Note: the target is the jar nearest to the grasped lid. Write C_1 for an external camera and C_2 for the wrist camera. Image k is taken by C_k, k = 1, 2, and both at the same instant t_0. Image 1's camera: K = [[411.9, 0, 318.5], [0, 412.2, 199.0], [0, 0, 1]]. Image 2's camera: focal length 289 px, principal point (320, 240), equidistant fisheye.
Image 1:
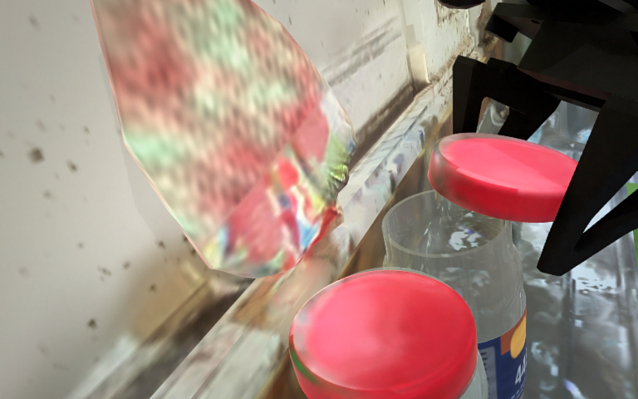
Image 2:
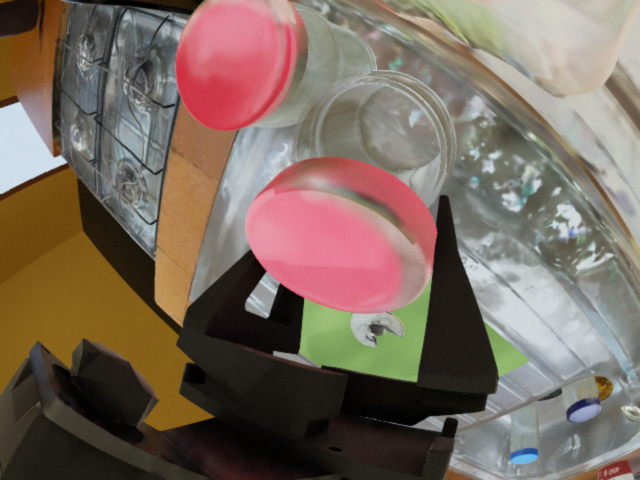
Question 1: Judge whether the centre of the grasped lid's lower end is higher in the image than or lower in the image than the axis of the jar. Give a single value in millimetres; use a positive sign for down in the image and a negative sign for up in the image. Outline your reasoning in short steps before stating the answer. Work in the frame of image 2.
Leading end at (345, 233), jar at (363, 157)
Gap along the axis ≈ 13.1 mm
Pushed straight on, it lands at (355, 219)
Its miss has a component of 63.3 px down in the image
Scale that way ≈ 2.29 px/mm
Offset = 63.3 / 2.29 = 27.6 mm
=> 27.6
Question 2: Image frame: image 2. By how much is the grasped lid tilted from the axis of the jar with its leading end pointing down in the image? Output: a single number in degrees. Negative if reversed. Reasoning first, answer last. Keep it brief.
Leading end at (345, 233)
10 mm back along its center line: (336, 251)
If it were straight, that would be at (336, 245)
The difference has a component of 6.6 px down in the image
At about 2.31 px/mm, that's 6.6 / 2.31 = 2.9 mm
Its tail end leans asin(2.9 / 10) = 17° that way, so its leading end points up in the image
=> -17
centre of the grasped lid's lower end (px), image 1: (498, 186)
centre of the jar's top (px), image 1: (443, 218)
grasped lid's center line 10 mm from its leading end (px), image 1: (503, 168)
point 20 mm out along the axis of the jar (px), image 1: (439, 184)
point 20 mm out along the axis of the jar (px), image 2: (348, 170)
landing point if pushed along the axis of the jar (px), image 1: (499, 209)
